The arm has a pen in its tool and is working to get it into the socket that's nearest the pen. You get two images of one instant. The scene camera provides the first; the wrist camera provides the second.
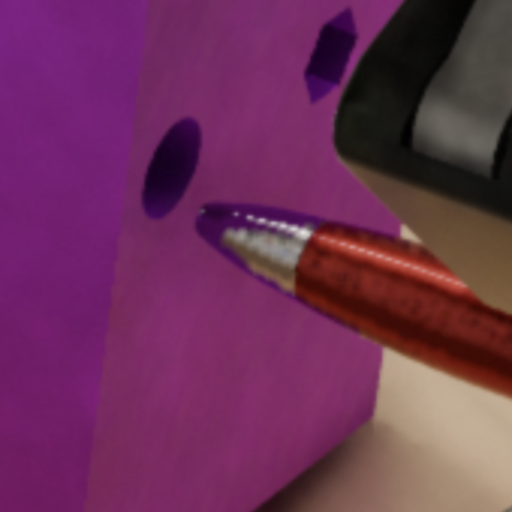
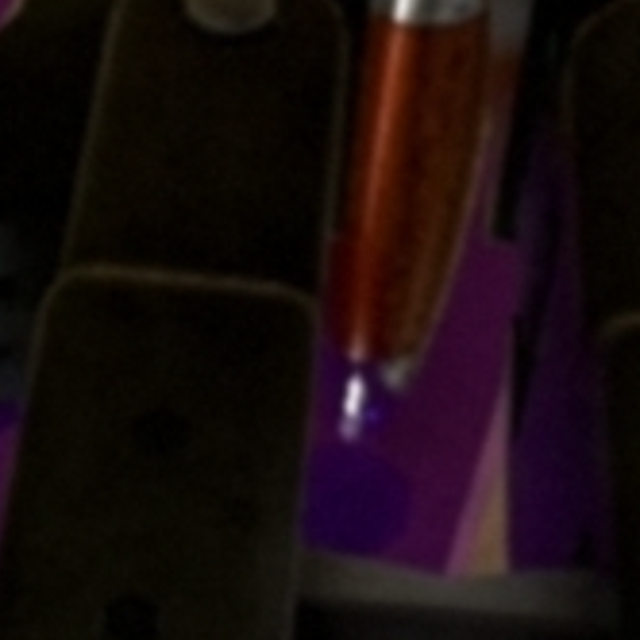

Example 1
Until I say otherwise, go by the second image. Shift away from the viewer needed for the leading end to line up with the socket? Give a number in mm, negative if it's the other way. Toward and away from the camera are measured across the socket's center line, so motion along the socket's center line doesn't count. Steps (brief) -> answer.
The second image: leading end at [358, 429], socket at [341, 500]
The first image: leading end at [201, 217], socket at [171, 168]
Let g be the gap along the axis, d the offset away from the second image's camera, and s the offset to the right in the second image
s ≈ 0.6 mm
In the second image it looks 6.4 mm out along the axis: 0.61 g + 0.79 d = 6.4
In the first image it looks 5.2 mm out along the axis: 0.91 g + 0.27 d - 0.3 s = 5.2
Solving: g = 4.6 mm, d = 4.6 mm
=> -4.6
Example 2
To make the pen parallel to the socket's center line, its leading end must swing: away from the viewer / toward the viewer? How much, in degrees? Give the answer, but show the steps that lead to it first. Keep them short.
If it were straight, the pen would be seen about 39° from end-on
It's seen about 38° from end-on
Its back end leans 39 - 38 = 1° toward the viewer, so its leading end points away from the viewer
=> Toward, 1°
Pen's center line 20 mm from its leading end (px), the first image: [353, 277]
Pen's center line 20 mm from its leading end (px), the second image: [381, 277]
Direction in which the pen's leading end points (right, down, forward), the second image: [-0.06, 0.67, 0.74]
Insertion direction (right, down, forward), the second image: [-0.06, 0.68, 0.73]
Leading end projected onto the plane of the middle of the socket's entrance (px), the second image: [353, 460]
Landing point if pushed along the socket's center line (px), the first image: [167, 203]
